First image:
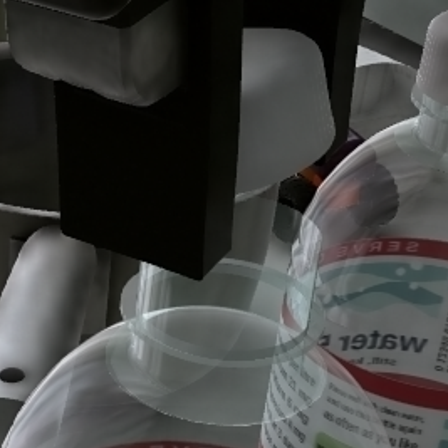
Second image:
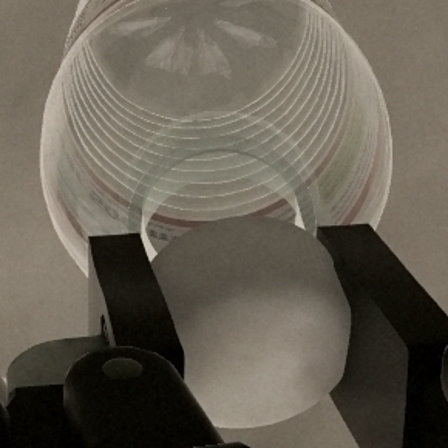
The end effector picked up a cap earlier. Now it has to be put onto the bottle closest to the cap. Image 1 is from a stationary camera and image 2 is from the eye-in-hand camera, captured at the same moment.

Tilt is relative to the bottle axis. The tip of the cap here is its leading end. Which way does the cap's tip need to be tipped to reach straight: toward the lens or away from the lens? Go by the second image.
Away from the lens, by 16°.
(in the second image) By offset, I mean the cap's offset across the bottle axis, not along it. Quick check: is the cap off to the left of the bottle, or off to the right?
It's off to the right.
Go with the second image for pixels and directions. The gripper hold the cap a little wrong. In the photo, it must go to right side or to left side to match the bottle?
Left side
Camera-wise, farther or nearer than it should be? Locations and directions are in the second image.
Farther
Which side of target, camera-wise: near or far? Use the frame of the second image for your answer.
Far.
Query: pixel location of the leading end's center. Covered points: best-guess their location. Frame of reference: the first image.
[227, 149]
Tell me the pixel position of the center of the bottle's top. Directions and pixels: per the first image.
[223, 304]
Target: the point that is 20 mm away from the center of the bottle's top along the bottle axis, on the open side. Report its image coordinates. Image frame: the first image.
[241, 169]
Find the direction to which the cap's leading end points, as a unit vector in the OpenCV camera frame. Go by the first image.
[0.23, 0.80, 0.56]
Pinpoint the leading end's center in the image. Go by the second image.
[236, 300]
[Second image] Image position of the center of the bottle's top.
[220, 227]
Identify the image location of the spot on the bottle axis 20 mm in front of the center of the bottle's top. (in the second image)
[227, 279]
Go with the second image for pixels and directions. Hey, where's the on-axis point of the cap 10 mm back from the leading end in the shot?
[251, 349]
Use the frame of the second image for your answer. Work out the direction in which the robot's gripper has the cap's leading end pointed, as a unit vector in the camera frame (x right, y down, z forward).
[-0.06, -0.55, 0.83]
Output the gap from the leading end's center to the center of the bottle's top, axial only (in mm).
23 mm
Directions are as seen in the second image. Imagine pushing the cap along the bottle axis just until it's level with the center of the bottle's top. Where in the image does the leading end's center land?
[227, 239]
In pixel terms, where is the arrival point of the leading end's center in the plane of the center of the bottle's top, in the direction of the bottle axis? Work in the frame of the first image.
[208, 302]
